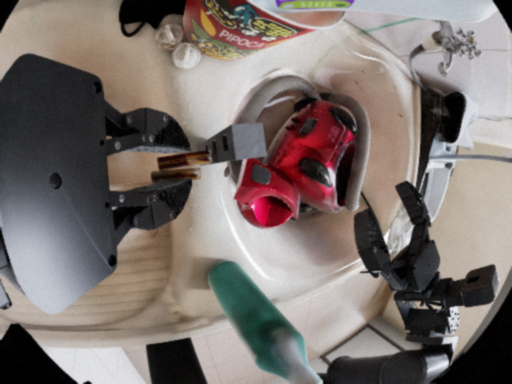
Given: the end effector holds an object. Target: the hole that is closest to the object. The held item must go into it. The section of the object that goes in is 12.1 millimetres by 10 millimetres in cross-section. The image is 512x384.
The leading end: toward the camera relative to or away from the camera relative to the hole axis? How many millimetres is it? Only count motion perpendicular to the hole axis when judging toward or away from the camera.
Unclear from this view: somewhere between 4.0 mm away and 20.0 mm away. A closer look or another angle would help.

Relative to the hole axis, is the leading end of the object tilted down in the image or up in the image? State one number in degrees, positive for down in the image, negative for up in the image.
1

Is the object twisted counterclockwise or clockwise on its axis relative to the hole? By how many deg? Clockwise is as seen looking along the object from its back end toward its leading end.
Unclear from this view: somewhere between 6 degrees clockwise and 33 degrees counterclockwise. I'd look again from closer, or from another side.

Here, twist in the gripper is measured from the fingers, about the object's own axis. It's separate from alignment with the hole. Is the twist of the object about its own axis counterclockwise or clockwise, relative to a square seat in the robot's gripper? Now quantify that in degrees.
Unclear from this view: probably between 25 degrees clockwise and 14 degrees counterclockwise. I'd look again from closer, or from another side.

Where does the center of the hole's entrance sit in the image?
(214, 147)

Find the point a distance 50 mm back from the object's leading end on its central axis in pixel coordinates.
(161, 163)

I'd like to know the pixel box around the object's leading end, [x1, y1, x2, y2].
[209, 149, 213, 163]

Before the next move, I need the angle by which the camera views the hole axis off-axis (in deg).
75 degrees

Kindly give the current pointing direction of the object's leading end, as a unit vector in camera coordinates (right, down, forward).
[0.90, -0.17, 0.41]

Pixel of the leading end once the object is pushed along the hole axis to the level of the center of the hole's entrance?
(213, 156)

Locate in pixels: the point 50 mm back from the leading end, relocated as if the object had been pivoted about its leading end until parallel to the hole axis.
(161, 164)
